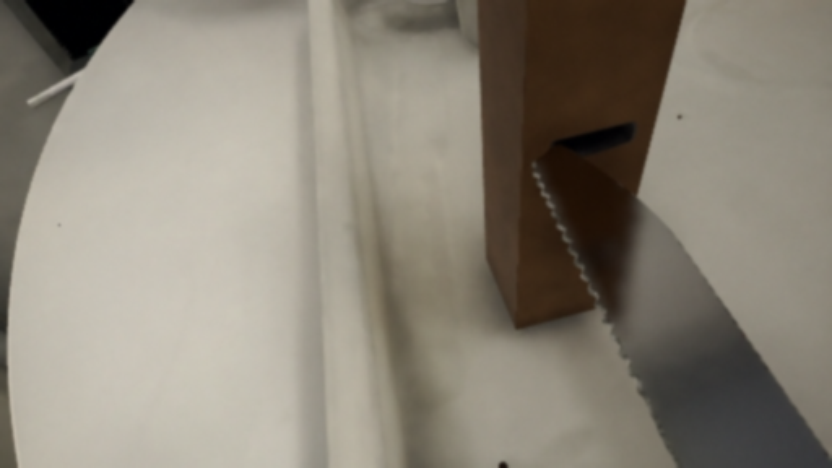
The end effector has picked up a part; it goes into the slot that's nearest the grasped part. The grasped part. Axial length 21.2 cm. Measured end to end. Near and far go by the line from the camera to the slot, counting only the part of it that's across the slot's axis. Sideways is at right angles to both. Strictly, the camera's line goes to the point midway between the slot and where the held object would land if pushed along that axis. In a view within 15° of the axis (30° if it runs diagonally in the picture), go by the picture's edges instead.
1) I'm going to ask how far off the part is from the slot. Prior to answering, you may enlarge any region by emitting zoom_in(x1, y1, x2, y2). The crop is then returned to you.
zoom_in(440, 40, 800, 400)
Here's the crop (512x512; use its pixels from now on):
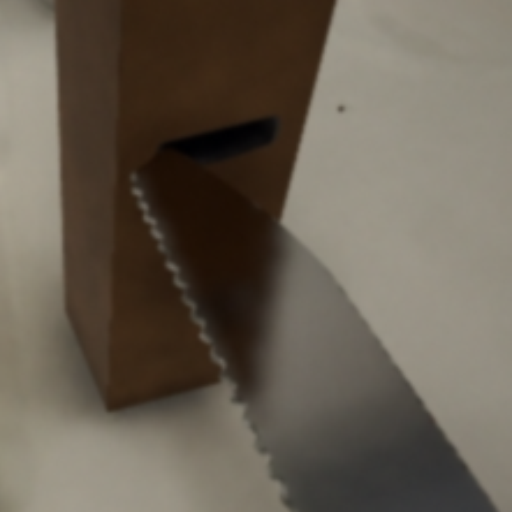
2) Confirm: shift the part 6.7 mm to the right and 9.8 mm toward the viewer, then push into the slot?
Not yet. That move goes the wrong way. Swing the part's tail end 3° away from the viewer, pivoting on its leading end. Move the part 6.7 mm to the right and 9.8 mm away from the viewer. Then guide it straight in.
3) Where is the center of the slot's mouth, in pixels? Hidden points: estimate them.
(217, 145)
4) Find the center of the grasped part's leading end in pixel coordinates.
(162, 152)
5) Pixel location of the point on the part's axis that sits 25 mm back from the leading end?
(236, 280)
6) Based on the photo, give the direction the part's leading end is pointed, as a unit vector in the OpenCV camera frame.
[-0.17, -0.70, 0.69]
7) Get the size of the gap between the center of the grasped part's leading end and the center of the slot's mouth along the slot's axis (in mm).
4.2
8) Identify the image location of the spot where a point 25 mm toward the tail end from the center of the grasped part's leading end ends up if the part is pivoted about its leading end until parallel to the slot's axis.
(246, 282)
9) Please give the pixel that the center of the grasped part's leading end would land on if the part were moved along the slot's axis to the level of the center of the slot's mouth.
(150, 134)
